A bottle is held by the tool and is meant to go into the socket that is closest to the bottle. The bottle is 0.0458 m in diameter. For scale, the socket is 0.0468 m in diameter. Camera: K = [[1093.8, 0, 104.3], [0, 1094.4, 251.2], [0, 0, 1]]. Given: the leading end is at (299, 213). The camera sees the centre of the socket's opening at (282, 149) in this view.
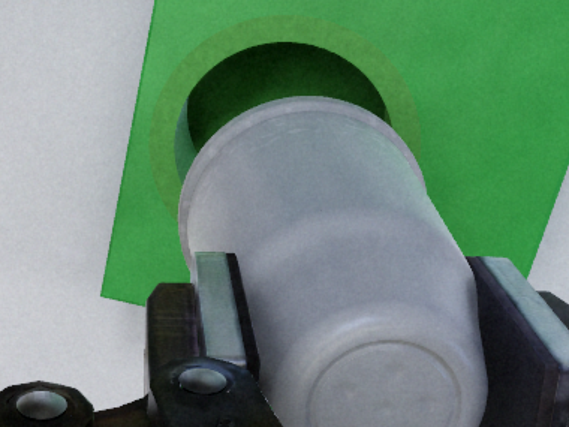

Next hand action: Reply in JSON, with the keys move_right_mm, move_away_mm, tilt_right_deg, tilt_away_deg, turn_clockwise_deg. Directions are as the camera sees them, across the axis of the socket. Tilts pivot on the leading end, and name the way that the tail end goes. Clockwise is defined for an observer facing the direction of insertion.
{"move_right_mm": -3.9, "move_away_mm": -1.7, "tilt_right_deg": -9, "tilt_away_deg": 0, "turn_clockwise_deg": 0}

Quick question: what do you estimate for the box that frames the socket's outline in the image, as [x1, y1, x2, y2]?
[174, 41, 393, 249]

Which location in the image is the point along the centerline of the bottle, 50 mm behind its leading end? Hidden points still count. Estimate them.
(350, 332)

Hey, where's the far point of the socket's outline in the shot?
(278, 249)

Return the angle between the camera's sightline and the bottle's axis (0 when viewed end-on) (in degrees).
22 degrees

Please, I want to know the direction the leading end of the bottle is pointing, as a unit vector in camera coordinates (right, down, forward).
[0.01, -0.38, 0.92]

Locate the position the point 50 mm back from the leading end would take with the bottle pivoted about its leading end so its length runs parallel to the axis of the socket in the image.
(297, 334)

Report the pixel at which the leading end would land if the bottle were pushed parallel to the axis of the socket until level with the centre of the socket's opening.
(299, 157)
